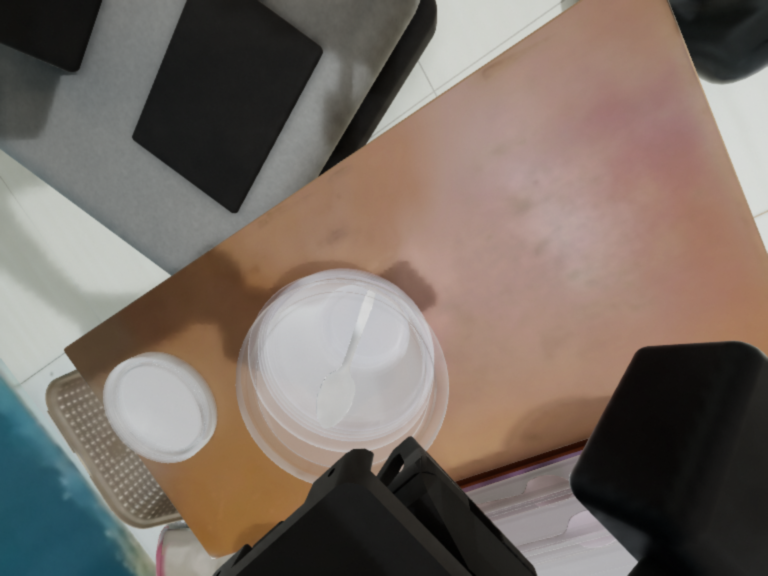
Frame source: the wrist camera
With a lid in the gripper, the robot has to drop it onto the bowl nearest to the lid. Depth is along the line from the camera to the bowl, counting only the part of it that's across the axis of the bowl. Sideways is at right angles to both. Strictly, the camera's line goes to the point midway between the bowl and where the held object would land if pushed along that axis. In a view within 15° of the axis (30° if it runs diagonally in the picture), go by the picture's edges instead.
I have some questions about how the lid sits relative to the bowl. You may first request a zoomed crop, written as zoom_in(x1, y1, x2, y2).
zoom_in(180, 150, 530, 500)
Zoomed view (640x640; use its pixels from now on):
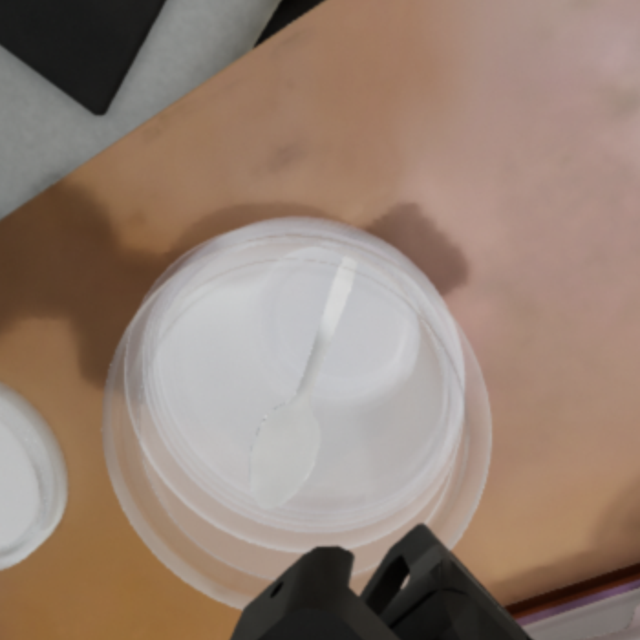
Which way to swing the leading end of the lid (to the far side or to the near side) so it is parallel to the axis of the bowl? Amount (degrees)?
Near side, 8.7°
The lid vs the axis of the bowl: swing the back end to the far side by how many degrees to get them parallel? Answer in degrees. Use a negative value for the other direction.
8.7
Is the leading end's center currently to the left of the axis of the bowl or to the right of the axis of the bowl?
Right
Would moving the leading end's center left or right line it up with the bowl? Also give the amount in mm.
Left, 7 mm
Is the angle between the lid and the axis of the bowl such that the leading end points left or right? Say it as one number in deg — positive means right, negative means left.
-0.9
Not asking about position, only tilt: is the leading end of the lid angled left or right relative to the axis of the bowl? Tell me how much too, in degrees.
Left, 0.9°
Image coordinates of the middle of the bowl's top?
(285, 401)
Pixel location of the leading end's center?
(296, 425)
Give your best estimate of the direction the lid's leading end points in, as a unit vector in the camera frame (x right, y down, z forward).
[0.06, -0.08, 0.99]
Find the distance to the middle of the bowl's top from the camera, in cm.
19.4 cm
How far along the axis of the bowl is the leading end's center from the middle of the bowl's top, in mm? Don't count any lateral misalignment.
10 mm
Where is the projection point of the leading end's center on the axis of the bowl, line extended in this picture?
(275, 415)
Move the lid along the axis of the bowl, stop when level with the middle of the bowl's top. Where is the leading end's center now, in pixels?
(305, 410)
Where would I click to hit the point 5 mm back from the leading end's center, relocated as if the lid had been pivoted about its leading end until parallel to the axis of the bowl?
(292, 433)
